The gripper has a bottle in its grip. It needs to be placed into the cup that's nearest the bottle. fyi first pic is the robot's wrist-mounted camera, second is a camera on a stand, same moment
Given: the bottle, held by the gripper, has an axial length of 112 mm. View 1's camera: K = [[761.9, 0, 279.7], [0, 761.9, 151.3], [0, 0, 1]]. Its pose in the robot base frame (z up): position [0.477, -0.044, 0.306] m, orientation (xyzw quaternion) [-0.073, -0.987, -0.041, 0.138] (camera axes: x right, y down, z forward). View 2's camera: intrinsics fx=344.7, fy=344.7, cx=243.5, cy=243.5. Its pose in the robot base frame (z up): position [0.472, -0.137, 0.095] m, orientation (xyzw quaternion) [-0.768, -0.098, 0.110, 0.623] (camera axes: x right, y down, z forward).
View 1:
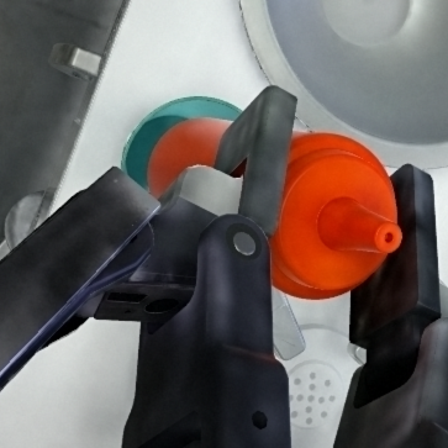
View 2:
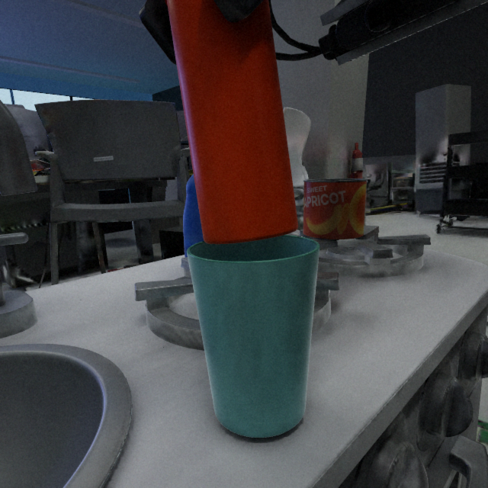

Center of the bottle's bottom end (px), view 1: (201, 173)
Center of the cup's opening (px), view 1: (198, 173)
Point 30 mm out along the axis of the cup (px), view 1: (217, 182)
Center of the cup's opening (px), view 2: (252, 245)
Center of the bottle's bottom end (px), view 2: (251, 236)
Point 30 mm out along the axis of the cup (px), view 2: (249, 162)
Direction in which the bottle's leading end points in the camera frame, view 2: [0.14, 0.98, 0.13]
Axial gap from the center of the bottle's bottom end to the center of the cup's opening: 3.7 mm
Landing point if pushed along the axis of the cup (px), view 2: (251, 245)
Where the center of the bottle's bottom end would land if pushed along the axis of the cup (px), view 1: (199, 172)

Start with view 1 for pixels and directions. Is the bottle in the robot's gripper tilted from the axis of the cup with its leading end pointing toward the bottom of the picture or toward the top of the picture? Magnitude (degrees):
1 deg up

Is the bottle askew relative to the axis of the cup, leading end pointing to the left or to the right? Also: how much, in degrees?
7 deg left

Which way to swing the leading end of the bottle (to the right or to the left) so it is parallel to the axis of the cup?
Right

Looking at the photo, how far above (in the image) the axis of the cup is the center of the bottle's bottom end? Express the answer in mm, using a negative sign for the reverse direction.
+0.4

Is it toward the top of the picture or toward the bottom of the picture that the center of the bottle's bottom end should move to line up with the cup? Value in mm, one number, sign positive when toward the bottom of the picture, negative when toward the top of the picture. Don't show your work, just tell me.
+0.4

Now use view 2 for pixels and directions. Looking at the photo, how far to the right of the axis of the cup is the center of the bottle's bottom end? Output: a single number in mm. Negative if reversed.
-0.4
